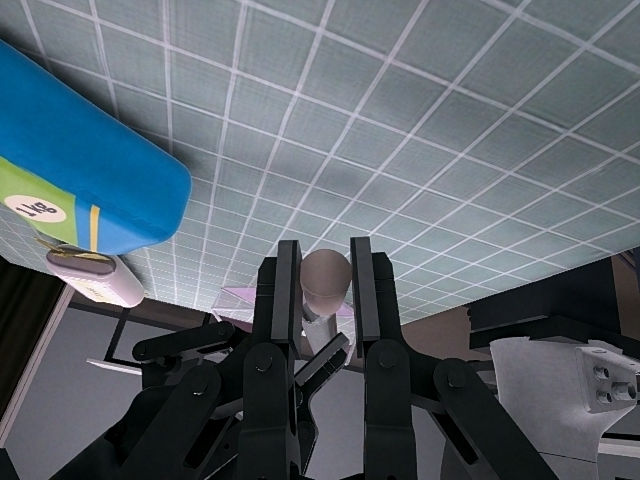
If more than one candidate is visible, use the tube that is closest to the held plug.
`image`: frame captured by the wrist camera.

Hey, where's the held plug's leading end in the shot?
x=324, y=298

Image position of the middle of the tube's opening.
x=314, y=304

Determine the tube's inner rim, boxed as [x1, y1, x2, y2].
[296, 287, 332, 322]

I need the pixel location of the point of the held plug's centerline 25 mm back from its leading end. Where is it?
x=325, y=274

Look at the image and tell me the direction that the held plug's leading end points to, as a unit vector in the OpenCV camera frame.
[0.00, 0.48, 0.88]

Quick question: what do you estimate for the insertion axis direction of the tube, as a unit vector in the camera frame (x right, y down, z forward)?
[0.06, 0.42, 0.91]

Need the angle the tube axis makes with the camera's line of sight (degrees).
16°

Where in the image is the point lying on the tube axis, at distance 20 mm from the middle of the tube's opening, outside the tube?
x=311, y=291

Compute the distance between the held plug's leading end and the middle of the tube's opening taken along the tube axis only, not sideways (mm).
20.3 mm

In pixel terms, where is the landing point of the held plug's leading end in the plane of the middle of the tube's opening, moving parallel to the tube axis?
x=326, y=311

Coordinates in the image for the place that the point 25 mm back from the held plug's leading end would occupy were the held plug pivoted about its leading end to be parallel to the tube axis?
x=321, y=278

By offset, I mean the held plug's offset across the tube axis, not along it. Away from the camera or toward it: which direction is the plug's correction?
Away from the camera.

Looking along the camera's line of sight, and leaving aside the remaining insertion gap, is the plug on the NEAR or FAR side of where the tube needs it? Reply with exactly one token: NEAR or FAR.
NEAR

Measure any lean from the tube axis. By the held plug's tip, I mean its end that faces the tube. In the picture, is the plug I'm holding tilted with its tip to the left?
Yes

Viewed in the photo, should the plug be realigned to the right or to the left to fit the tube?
Left

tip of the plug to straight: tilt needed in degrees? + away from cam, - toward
+3°

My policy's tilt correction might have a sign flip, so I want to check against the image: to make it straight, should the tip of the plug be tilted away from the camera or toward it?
The tip should be tilted away from the camera.

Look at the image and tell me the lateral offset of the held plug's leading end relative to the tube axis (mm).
6.5 mm
